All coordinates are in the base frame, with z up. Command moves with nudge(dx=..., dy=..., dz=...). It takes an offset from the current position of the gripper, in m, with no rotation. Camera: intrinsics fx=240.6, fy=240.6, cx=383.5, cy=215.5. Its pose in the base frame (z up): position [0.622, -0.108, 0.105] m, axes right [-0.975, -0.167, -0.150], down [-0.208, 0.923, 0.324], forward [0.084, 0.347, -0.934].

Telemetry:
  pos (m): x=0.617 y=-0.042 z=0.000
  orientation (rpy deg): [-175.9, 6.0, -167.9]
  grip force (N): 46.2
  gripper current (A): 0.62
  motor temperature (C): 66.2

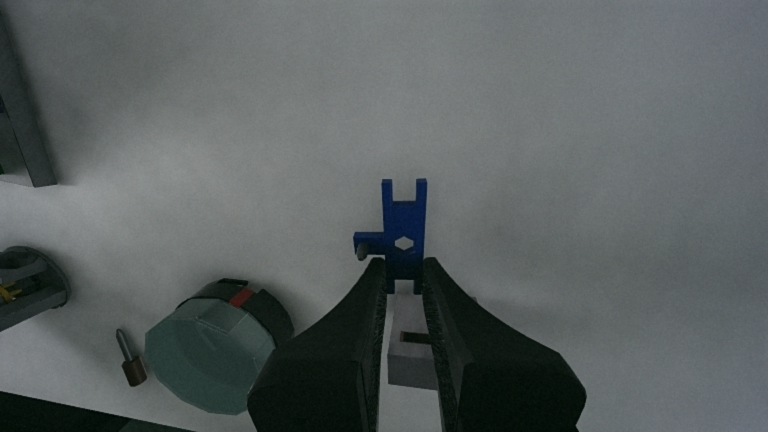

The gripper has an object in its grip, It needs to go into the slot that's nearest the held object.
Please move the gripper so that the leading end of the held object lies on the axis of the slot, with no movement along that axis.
nudge(dx=-0.009, dy=-0.002, dz=0.004)

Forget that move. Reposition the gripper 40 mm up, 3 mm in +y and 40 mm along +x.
nudge(dx=0.040, dy=0.003, dz=0.040)

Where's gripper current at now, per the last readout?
0.62 A
